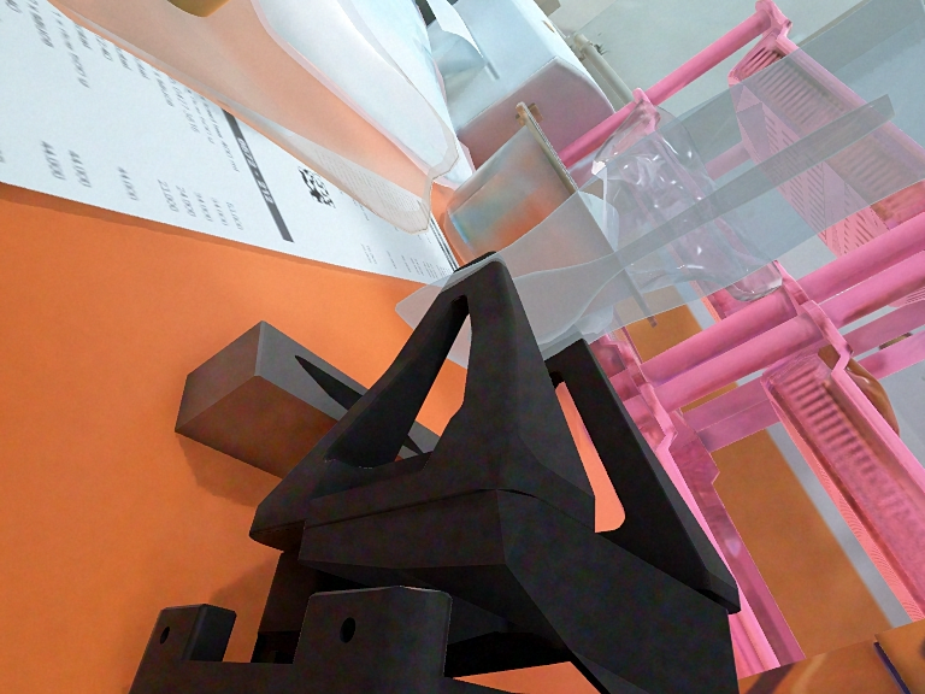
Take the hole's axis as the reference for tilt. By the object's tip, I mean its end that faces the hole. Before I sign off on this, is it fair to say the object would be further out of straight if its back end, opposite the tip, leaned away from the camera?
No
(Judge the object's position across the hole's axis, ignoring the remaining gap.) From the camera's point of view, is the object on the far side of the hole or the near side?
The far side
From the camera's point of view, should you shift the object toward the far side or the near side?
The near side
